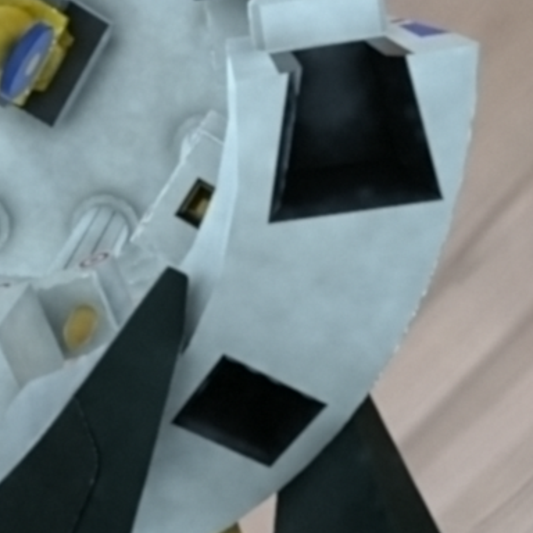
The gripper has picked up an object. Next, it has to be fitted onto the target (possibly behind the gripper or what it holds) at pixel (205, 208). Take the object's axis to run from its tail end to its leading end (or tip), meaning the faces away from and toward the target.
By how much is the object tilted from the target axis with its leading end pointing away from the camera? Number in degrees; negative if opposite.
-10
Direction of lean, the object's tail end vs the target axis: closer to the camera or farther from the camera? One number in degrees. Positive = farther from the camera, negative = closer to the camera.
10
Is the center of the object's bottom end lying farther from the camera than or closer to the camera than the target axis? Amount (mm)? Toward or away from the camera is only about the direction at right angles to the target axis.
farther, 2.0 mm
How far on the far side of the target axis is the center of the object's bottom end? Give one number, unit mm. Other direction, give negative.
2.0
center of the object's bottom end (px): x=206, y=278
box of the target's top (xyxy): [135, 130, 278, 280]
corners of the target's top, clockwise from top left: x=200, y=130, x=278, y=177, x=210, y=280, x=135, y=237
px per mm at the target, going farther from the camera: 3.8
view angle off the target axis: 16°
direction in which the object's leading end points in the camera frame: [0.00, -0.42, 0.91]
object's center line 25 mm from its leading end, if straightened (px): x=205, y=344
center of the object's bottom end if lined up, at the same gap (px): x=205, y=268
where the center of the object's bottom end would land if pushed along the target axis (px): x=206, y=215
